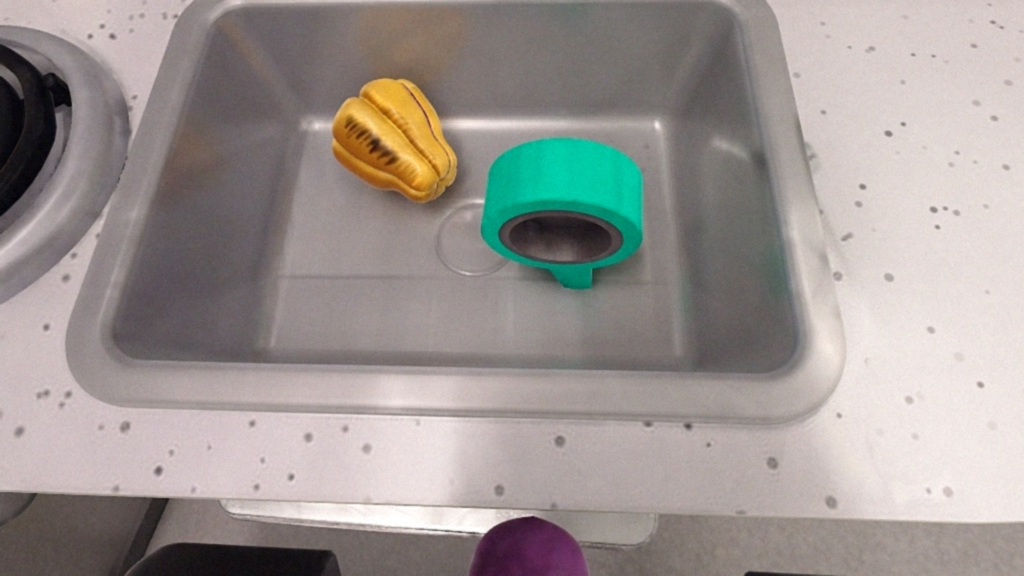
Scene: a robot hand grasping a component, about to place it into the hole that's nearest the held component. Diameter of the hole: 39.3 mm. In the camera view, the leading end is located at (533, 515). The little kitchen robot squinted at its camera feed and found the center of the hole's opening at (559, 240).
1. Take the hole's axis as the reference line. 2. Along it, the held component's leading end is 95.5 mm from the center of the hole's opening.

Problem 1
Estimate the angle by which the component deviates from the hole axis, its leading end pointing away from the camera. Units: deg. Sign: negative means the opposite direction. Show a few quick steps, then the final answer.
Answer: If it were straight, the component would be seen about 97° from end-on
It's seen about 97° from end-on
Its rear end leans 97 - 97 = 0°
Answer: 0
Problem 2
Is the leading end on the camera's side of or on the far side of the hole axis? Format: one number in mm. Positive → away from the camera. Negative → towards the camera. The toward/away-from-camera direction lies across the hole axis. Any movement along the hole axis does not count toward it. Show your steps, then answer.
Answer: Leading end at (533, 515), hole at (559, 240)
Gap along the axis ≈ 95.5 mm
Pushed straight in, it lands at (554, 239)
Its miss has a component of 0.8 px towards the camera
Scale that way ≈ 1.13 px/mm
Offset = 0.8 / 1.13 = 0.7 mm
Answer: -0.7
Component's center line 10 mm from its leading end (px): (530, 551)
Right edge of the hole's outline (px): (611, 243)
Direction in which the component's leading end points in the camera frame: [0.09, -0.94, 0.32]
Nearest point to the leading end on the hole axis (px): (540, 516)
